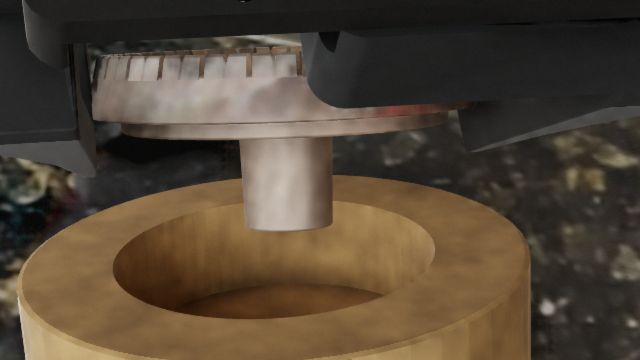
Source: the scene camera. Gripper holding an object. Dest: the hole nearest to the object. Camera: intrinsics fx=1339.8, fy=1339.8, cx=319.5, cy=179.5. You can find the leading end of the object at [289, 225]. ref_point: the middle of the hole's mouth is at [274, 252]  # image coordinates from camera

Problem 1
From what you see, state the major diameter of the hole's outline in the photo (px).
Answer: 322
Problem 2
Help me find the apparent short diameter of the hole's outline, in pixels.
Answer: 118
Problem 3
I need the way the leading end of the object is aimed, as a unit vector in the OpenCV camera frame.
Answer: [0.04, 0.99, 0.11]
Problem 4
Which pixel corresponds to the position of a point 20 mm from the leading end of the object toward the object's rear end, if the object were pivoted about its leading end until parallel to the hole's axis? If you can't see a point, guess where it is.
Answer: [283, 137]
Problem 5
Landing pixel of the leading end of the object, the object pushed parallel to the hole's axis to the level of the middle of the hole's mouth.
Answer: [291, 269]
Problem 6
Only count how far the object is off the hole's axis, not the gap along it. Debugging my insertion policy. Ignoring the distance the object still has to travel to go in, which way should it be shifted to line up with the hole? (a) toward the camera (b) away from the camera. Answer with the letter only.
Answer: b
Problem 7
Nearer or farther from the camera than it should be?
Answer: nearer
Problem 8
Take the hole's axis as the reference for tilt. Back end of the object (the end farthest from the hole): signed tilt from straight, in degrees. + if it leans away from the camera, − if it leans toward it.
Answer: 12°
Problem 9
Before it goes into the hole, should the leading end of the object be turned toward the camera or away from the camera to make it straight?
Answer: away
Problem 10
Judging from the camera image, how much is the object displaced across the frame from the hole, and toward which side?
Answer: 3.8 mm toward the right
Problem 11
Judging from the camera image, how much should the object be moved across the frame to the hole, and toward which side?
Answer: 3.8 mm toward the left
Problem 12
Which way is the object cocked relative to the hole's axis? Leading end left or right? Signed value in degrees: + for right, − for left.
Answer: -1
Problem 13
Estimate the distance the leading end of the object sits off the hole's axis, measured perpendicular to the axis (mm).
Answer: 11.9
